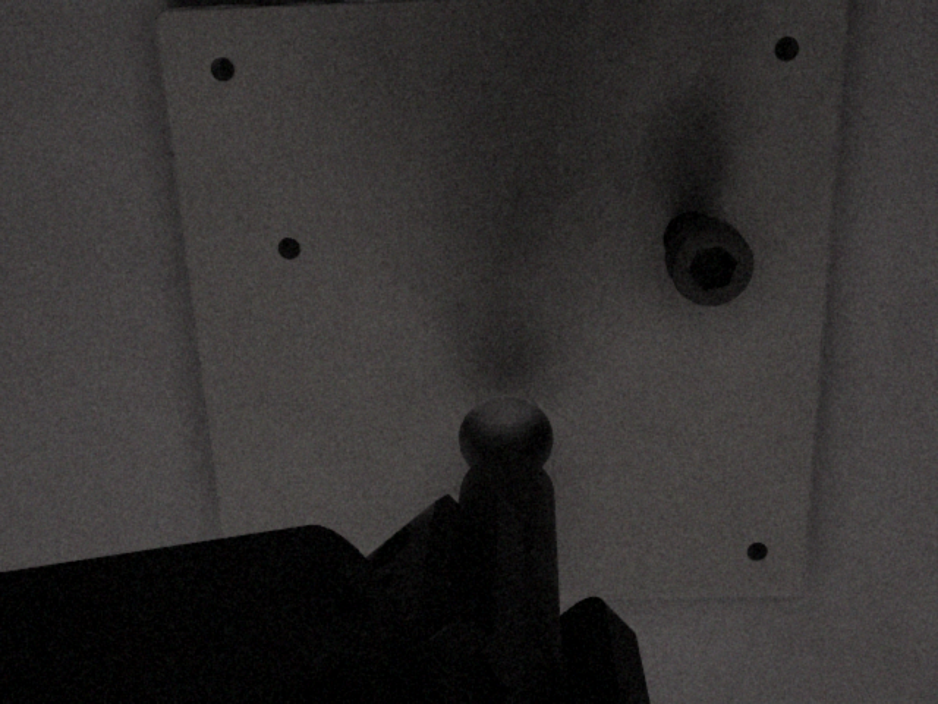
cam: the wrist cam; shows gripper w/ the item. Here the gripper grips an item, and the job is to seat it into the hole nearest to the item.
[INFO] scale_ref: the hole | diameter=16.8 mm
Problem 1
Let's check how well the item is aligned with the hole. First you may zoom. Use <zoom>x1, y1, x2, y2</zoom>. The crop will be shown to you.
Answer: <zoom>400, 350, 630, 580</zoom>
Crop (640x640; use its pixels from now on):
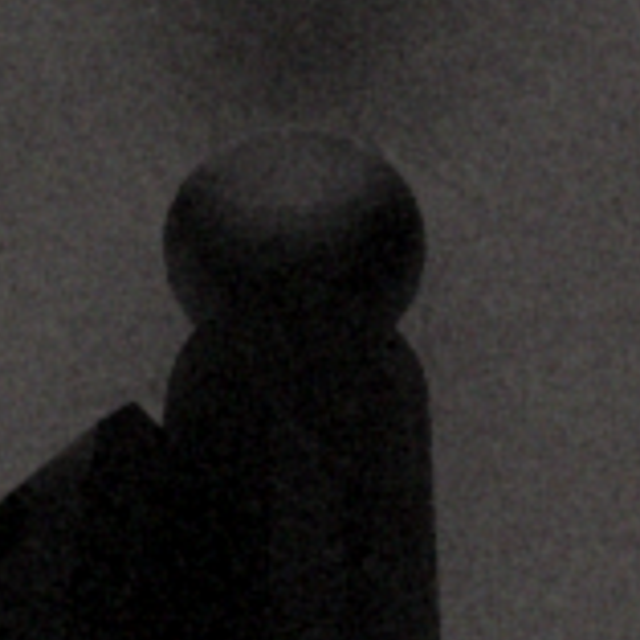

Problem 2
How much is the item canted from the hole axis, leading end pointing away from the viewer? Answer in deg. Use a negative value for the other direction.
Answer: -1

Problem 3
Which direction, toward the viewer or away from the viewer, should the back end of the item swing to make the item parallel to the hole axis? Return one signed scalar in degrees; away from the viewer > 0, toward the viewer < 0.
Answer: -1

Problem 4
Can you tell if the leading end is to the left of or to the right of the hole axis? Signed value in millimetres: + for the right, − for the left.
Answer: 0

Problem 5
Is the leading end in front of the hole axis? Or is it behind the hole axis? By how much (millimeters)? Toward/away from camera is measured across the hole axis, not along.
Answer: Behind, 2 mm

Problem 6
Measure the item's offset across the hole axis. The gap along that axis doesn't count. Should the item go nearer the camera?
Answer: Yes

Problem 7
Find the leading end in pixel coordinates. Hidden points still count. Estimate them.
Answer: (297, 403)

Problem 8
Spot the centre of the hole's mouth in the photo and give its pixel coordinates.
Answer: (294, 248)

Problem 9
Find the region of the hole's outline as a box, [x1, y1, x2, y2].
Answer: [164, 127, 424, 365]

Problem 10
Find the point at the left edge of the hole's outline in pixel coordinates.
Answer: (163, 246)

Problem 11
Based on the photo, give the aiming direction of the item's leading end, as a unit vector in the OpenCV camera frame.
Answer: [0.05, -0.35, 0.93]

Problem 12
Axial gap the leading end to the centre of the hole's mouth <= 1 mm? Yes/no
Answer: No

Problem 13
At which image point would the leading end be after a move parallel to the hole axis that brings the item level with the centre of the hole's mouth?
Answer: (299, 271)

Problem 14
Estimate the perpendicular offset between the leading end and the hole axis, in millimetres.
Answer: 2 mm
